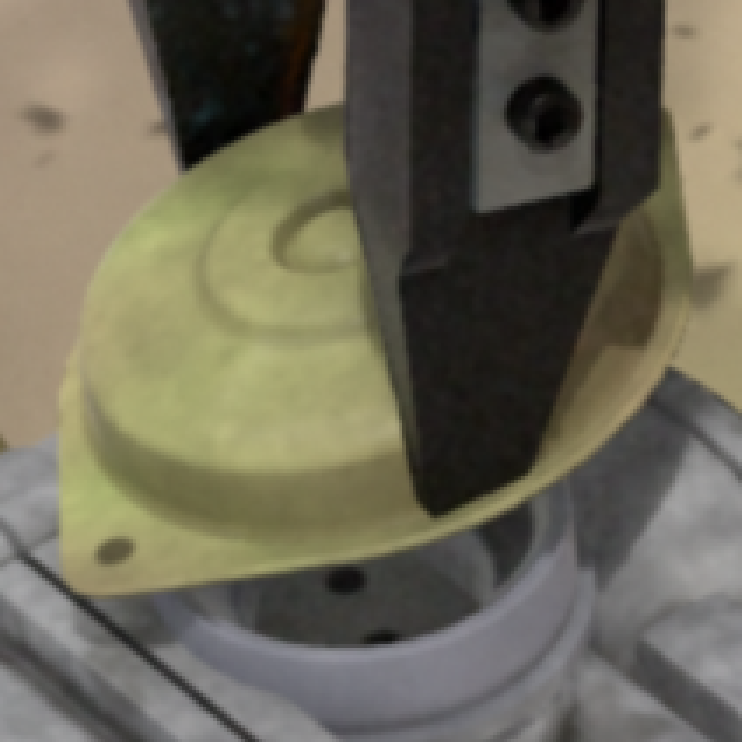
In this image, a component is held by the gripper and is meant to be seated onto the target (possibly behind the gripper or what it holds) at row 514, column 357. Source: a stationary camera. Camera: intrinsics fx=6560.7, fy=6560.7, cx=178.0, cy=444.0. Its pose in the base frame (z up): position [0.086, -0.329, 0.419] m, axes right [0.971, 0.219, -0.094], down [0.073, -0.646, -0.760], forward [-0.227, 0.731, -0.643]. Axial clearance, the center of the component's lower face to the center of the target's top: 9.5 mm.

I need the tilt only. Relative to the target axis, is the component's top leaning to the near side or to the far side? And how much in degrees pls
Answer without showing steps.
Far side, 1.2°
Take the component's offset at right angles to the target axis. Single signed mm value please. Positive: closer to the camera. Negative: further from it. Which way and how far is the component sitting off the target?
-9.3
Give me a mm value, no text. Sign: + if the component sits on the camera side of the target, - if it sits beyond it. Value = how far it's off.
-9.3
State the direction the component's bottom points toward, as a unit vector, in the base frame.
[0.19, 0.03, -0.98]
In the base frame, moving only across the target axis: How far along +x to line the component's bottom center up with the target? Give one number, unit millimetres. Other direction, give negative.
-0.1
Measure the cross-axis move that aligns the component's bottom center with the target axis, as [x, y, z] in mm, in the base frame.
[-0.1, -9.7, 0.0]
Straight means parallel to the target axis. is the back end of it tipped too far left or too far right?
left
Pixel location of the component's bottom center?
(374, 344)
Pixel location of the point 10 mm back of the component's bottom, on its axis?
(340, 250)
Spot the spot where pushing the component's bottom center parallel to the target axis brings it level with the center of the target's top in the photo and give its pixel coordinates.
(383, 435)
